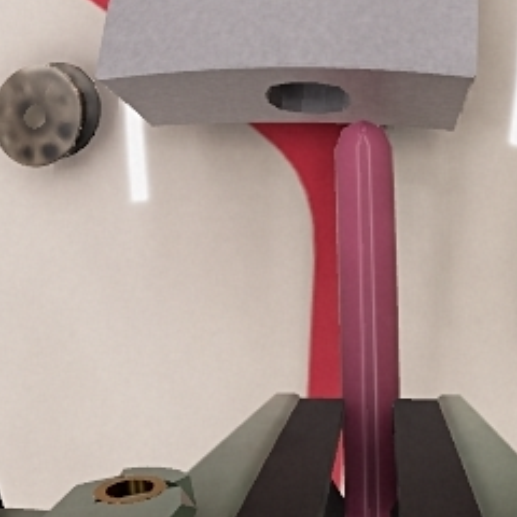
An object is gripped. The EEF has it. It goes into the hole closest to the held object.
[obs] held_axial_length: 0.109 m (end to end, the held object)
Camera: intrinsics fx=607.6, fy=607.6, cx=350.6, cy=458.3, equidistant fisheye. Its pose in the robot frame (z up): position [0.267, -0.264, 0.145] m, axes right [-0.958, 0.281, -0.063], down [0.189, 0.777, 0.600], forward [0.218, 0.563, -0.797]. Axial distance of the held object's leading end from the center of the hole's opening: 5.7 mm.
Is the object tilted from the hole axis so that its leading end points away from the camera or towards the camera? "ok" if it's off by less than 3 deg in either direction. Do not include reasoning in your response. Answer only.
ok
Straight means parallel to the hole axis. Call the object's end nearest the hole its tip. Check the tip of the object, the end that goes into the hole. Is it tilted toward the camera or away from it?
Away from it
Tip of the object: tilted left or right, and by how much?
Left by 5°
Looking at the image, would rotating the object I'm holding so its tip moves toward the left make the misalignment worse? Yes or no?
Yes
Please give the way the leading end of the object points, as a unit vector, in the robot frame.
[-0.20, -0.87, -0.45]
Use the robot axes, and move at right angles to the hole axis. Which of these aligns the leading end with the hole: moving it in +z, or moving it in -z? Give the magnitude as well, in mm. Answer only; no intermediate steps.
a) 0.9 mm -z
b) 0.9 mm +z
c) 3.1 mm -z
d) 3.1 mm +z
c
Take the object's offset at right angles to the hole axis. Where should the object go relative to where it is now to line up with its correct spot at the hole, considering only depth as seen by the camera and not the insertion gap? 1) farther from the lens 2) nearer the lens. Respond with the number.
1
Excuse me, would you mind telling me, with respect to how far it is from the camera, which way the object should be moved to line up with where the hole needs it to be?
Farther from the camera
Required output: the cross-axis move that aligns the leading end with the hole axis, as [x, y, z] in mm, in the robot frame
[10.3, -1.9, -3.1]
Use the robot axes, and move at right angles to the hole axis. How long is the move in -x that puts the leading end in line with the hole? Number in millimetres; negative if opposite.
-10.3
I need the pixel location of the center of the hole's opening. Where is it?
x=308, y=98
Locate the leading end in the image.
x=363, y=122
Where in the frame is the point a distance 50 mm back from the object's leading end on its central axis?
x=371, y=405
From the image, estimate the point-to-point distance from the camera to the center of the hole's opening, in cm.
11.7 cm
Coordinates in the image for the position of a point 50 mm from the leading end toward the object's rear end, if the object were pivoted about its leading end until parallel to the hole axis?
x=344, y=404
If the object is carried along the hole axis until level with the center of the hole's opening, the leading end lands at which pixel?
x=365, y=93
